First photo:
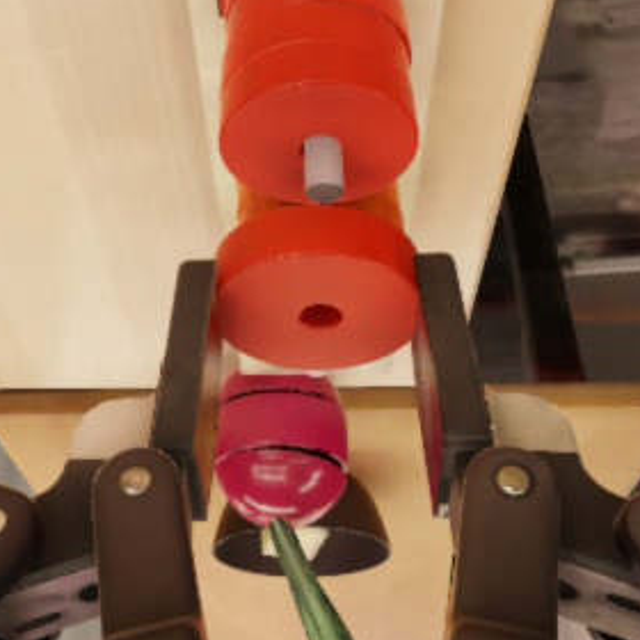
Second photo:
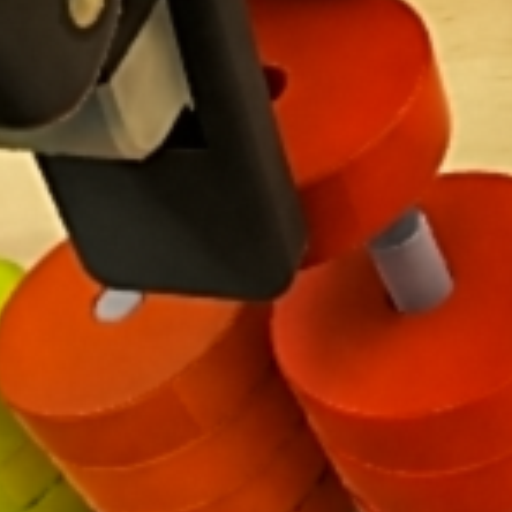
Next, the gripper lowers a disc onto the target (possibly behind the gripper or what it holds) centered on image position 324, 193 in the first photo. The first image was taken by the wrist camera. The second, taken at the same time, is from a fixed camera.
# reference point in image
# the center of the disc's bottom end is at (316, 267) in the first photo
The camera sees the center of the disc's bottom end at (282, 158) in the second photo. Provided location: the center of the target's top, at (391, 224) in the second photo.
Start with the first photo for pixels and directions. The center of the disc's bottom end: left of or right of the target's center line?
left

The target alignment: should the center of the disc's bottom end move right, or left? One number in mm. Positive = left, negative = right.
-2

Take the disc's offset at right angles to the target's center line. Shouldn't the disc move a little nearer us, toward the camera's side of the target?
Yes

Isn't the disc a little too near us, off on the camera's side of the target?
No
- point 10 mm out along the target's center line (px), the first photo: (327, 241)
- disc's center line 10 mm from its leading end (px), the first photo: (316, 316)
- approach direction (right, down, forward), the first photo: [0.02, -0.77, 0.64]
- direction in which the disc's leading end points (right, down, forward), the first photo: [0.04, -0.72, 0.70]
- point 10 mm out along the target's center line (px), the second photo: (359, 156)
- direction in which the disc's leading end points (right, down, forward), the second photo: [0.30, 0.71, 0.63]
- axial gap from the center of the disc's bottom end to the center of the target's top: 9 mm
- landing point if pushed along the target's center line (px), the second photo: (313, 218)
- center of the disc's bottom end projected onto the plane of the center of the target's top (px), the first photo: (314, 224)

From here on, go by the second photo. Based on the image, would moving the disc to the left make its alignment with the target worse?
Yes

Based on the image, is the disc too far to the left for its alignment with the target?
Yes
